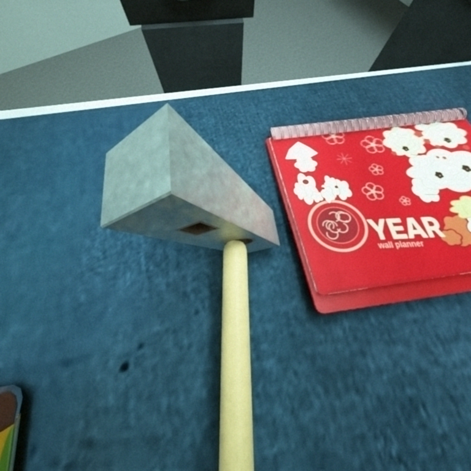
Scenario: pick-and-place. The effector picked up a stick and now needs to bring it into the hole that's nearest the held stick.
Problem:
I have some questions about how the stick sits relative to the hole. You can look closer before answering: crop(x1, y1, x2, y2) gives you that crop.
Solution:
crop(180, 160, 330, 310)
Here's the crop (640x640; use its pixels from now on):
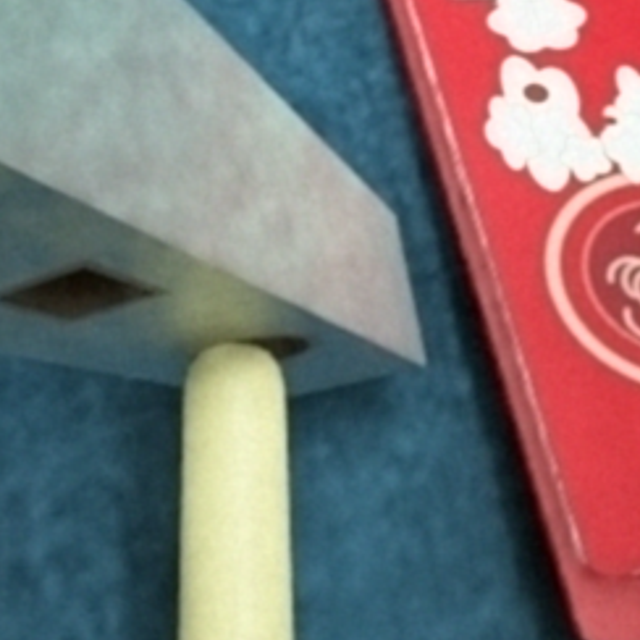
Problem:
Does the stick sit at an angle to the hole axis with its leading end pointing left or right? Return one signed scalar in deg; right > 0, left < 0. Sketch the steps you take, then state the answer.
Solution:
Leading end at (234, 346)
20 mm back along its center line: (235, 498)
If it were straight, that would be at (255, 496)
The difference has a component of 20.0 px left
At about 7.81 px/mm, that's 20.0 / 7.81 = 2.6 mm
Its tail end leans asin(2.6 / 20) = 7° that way, so its leading end points right
Answer: 7
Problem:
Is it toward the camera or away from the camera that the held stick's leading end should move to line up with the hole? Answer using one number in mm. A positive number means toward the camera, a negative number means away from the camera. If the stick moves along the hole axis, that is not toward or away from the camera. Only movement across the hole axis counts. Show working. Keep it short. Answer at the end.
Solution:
Leading end at (234, 346), hole at (257, 352)
Gap along the axis ≈ 0.1 mm
Pushed straight in, it lands at (234, 345)
Its miss has a component of 9.8 px toward the camera
Scale that way ≈ 1.69 px/mm
Offset = 9.8 / 1.69 = 5.8 mm
Answer: -5.8
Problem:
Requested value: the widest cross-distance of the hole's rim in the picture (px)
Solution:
110 px
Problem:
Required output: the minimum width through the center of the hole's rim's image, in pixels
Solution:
25 px
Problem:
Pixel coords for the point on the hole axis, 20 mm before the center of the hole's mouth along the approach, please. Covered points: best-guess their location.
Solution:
(278, 494)
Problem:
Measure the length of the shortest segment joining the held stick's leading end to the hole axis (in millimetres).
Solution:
6.6 mm
